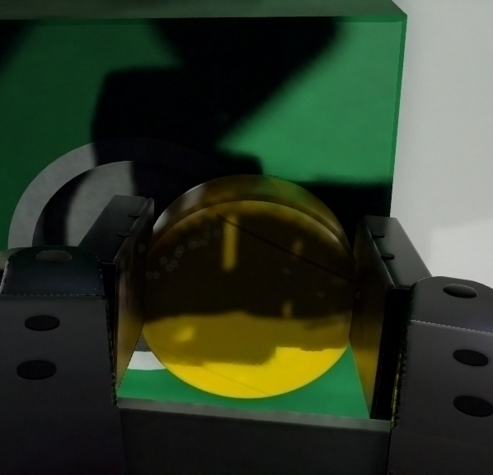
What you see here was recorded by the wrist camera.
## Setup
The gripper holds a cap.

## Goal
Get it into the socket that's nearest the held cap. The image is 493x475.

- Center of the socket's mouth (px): (140, 262)
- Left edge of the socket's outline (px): (31, 252)
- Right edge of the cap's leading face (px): (350, 279)
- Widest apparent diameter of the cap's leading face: 208 px
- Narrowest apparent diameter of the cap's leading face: 180 px
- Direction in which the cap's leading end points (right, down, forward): [0.01, -0.46, 0.89]
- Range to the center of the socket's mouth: 15.2 cm

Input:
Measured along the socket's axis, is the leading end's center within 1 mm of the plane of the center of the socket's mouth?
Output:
Yes
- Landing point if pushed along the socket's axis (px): (247, 268)
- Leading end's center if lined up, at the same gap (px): (140, 263)

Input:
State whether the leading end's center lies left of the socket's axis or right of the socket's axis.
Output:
Right
